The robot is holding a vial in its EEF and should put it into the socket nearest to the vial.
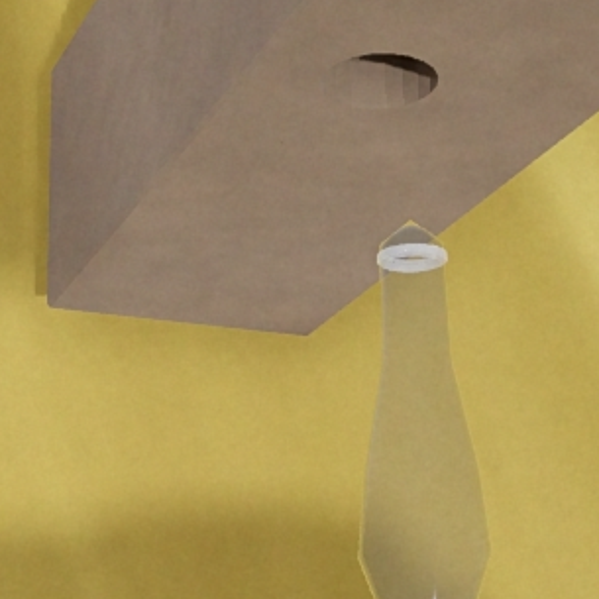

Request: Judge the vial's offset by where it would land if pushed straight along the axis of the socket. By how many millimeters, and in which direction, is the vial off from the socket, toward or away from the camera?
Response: 3.6 mm away from the camera
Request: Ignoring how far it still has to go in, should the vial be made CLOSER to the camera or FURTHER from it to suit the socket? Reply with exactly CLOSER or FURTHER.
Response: CLOSER
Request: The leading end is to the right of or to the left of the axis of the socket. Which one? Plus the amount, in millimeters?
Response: right, 1.7 mm
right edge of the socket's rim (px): (438, 78)
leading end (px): (410, 219)
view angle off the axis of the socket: 62.3°
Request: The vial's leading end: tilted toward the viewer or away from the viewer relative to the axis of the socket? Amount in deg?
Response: toward, 4.4°
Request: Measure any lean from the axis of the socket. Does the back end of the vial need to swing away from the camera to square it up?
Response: No
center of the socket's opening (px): (379, 82)
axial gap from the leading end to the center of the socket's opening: 9.7 mm
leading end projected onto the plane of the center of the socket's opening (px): (403, 103)
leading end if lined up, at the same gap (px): (386, 201)
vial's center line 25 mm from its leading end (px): (425, 554)
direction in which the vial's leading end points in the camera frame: [-0.05, -0.96, 0.26]
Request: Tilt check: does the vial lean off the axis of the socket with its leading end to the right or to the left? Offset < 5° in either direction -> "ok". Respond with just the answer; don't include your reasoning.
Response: ok
